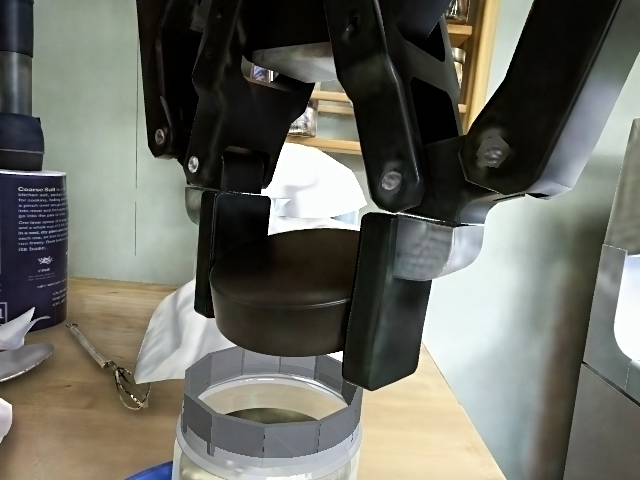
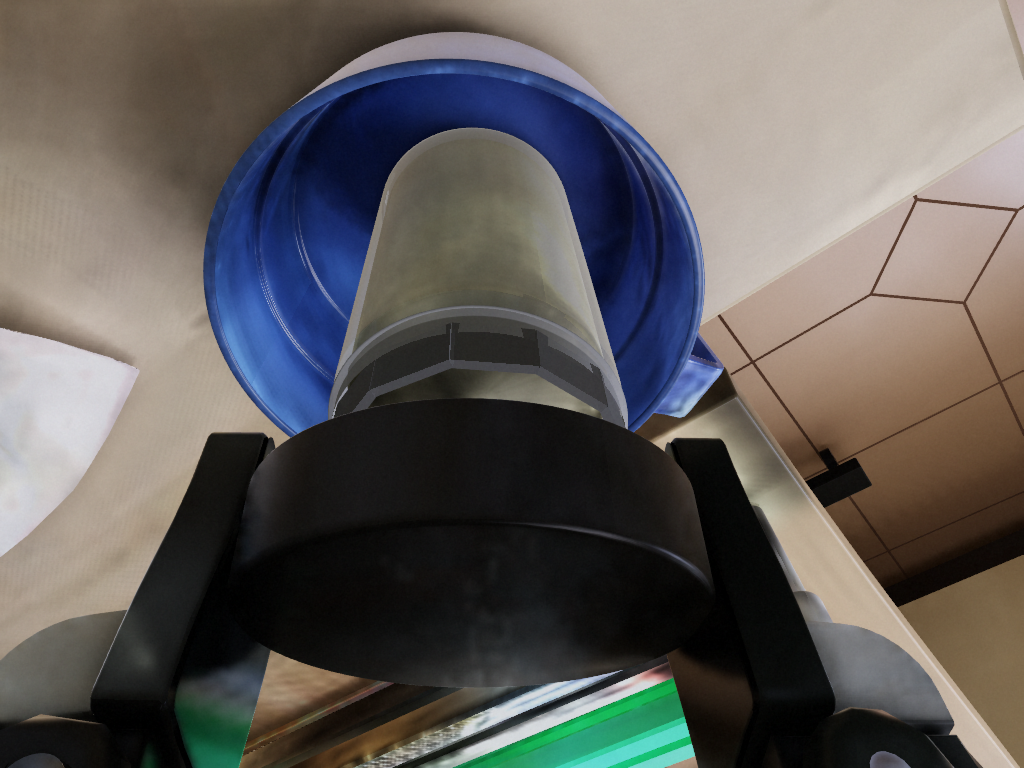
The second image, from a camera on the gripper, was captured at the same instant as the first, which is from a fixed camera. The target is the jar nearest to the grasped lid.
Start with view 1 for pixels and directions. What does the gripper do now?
Swing the grasped lid's back end 10 degrees right and 11 degrees farther from the camera, pivoting on its leading end. Move the grasped lid 7 mm left and 9 mm closer to the camera. Then push it straight on.
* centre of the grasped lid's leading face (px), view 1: (309, 302)
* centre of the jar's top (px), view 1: (275, 377)
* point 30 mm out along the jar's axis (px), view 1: (284, 264)
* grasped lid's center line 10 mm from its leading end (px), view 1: (306, 269)
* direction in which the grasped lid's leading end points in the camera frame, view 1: [0.07, 0.94, 0.34]
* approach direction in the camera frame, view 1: [-0.09, 0.99, 0.15]
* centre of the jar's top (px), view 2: (479, 483)
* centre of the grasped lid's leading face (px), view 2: (475, 519)
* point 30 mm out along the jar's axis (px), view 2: (479, 666)
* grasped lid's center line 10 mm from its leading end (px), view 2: (475, 600)
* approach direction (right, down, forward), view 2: [-0.03, -0.60, 0.80]
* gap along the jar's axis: 18 mm
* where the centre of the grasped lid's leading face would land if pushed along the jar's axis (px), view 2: (476, 423)
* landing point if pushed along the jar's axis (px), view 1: (303, 364)
